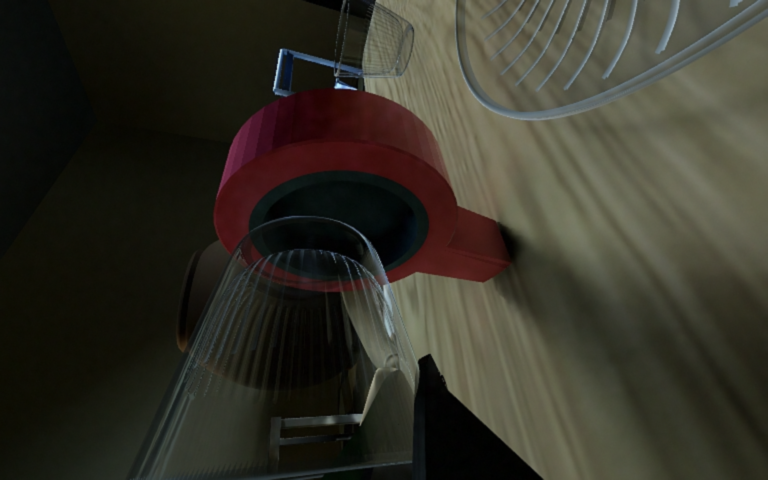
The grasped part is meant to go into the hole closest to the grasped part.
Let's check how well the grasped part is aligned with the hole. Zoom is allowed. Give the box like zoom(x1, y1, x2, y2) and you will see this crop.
zoom(110, 10, 580, 480)
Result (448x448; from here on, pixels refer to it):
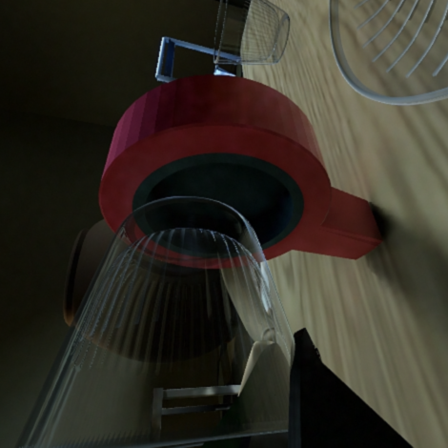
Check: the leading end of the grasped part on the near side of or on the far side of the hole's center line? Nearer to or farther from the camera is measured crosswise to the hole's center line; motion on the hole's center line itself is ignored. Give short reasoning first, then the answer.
Leading end at [189, 233], hole at [221, 216]
Gap along the axis ≈ 6.1 mm
Pushed straight in, it lands at [189, 222]
Its miss has a component of 6.4 px to the far side
Scale that way ≈ 1.3 px/mm
Offset = 6.4 / 1.3 = 4.9 mm
Answer: Far side
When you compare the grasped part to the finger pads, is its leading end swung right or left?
Right
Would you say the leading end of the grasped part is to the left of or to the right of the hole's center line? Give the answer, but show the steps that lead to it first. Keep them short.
Leading end at [189, 233], hole at [221, 216]
Gap along the axis ≈ 6.1 mm
Pushed straight in, it lands at [189, 222]
Its miss has a component of 31.7 px left
Scale that way ≈ 2.21 px/mm
Offset = 31.7 / 2.21 = 14.3 mm
Answer: Left
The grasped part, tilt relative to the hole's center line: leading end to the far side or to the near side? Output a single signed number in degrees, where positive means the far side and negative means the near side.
-1
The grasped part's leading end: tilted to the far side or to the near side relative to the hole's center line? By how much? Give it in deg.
1 degree to the near side
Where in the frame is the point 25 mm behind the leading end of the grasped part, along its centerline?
[187, 285]
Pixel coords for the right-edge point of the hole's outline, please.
[291, 217]
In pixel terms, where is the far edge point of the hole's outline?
[218, 253]
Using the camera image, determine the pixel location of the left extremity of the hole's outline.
[145, 216]
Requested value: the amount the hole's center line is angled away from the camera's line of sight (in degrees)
53
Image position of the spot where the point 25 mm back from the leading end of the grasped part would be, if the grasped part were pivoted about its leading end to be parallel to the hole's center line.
[186, 284]
